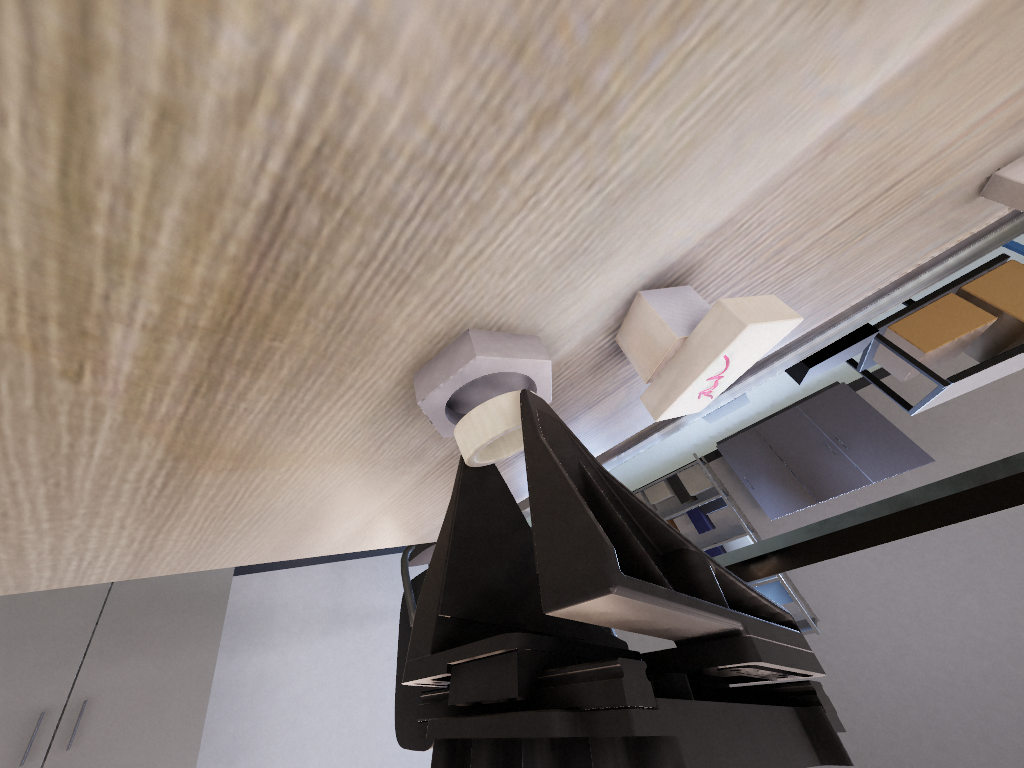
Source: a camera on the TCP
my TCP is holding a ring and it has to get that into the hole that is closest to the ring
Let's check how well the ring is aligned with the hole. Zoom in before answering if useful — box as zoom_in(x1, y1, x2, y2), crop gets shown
zoom_in(430, 350, 600, 520)
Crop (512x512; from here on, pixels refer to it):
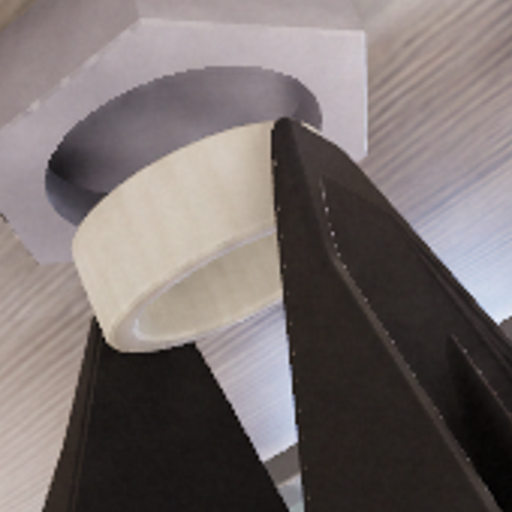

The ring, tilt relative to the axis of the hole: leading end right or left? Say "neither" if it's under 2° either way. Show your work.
Leading end at [201, 200]
10 mm back along its center line: [228, 256]
If it were straight, that would be at [218, 256]
The difference has a component of 9.0 px right
At about 6.72 px/mm, that's 9.0 / 6.72 = 1.3 mm
Its tail end leans asin(1.3 / 10) = 7° that way, so its leading end points left
=> Left

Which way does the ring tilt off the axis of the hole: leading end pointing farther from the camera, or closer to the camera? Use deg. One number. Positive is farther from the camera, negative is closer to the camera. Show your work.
If it were straight, the ring would be seen about 61° from end-on
It's seen about 69° from end-on
Its tail end leans 69 - 61 = 8° farther from the camera, so its leading end points closer to the camera
=> -8
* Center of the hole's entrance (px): [187, 160]
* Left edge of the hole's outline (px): [49, 204]
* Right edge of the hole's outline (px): [322, 116]
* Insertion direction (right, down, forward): [-0.29, -0.77, 0.56]
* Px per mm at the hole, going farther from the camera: 3.3
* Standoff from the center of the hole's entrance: 7.8 mm
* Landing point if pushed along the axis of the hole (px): [188, 159]
